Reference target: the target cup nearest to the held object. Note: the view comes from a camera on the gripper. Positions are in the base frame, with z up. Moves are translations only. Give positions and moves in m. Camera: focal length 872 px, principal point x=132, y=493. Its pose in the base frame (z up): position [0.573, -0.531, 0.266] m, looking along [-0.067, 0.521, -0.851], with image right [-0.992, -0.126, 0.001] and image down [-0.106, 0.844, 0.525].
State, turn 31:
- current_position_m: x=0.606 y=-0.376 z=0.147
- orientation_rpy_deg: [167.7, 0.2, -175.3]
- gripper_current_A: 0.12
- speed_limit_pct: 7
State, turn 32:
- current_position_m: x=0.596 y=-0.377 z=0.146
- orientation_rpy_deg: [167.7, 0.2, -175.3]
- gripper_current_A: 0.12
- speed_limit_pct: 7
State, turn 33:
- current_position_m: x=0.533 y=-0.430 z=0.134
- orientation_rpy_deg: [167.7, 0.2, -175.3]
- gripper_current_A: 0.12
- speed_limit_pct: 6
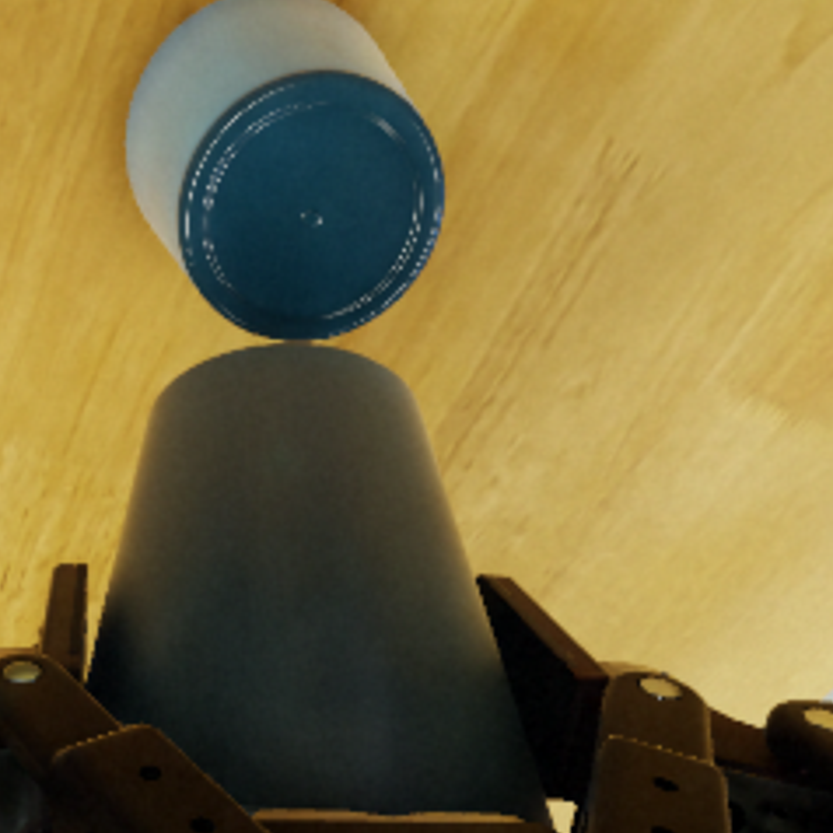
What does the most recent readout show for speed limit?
6%

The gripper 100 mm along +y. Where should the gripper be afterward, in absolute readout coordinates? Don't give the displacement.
x=0.533 y=-0.330 z=0.134
